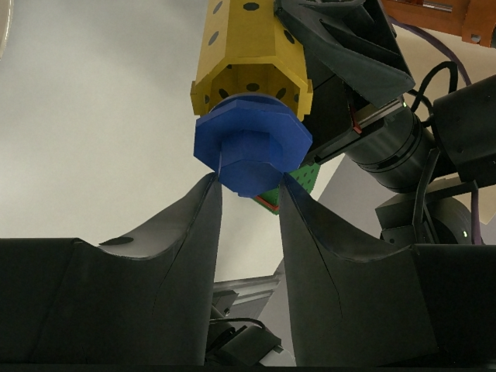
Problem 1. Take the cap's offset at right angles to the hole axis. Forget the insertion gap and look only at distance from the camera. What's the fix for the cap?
Move it toward the camera.

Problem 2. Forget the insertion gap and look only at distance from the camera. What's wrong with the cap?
Too far from the camera.

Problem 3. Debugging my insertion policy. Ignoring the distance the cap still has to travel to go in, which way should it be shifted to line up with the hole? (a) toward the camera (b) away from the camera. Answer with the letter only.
a

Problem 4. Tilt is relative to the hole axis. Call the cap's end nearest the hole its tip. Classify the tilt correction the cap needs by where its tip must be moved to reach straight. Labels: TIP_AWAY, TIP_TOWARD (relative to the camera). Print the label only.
TIP_AWAY

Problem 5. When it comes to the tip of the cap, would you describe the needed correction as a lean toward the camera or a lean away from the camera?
Away
